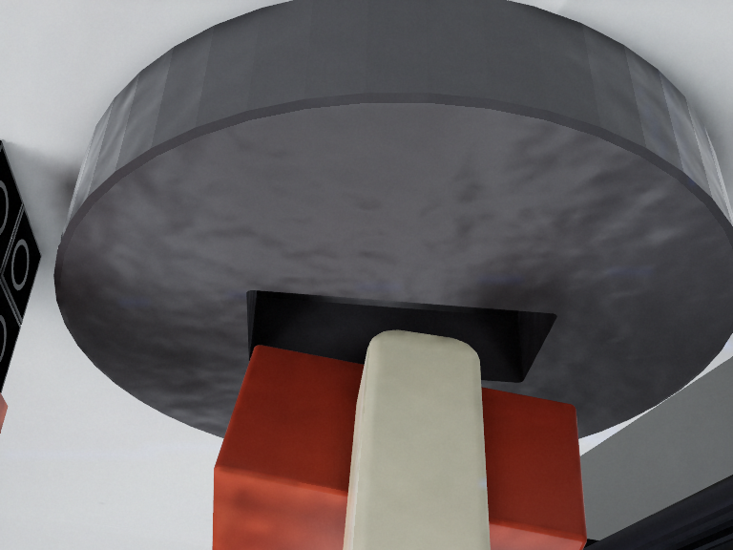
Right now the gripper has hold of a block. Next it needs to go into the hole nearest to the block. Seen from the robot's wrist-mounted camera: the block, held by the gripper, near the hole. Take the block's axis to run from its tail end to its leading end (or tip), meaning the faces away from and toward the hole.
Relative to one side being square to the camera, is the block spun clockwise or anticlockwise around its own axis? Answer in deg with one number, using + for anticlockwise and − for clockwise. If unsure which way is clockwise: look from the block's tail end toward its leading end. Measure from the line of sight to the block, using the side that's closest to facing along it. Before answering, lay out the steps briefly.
Across its leading end, its midline runs from [251, 394] to [557, 452]
Square to the camera, that would run from [251, 402] to [560, 444]
So it's rolled about 5° clockwise
Answer: -5

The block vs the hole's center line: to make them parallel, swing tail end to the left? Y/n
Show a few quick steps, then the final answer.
Leading end at [403, 423]
10 mm back along its center line: [398, 464]
If it were straight, that would be at [404, 472]
The difference has a component of 5.2 px to the left
At about 5.4 px/mm, that's 5.2 / 5.4 = 1.0 mm
Its tail end leans asin(1.0 / 10) = 6° that way, so its leading end points to the right
Answer: No

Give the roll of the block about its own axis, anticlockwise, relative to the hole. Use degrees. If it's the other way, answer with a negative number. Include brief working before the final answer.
Across its leading end, its midline runs from [251, 394] to [557, 452]
Matched to the hole, that would run from [251, 395] to [557, 451]
So it's rolled about 1° clockwise
Answer: -1

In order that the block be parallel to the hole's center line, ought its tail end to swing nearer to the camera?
No

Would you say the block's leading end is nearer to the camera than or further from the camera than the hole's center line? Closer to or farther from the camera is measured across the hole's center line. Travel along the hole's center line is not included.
Nearer

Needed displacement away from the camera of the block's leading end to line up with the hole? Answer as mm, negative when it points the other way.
1.6

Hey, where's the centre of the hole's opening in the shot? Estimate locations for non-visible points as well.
[395, 340]

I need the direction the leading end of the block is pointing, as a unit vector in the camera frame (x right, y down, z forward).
[0.13, -0.62, 0.78]

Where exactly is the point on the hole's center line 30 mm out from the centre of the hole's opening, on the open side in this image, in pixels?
[394, 478]

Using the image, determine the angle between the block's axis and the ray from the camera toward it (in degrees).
48

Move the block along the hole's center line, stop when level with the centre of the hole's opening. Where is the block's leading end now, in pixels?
[403, 336]
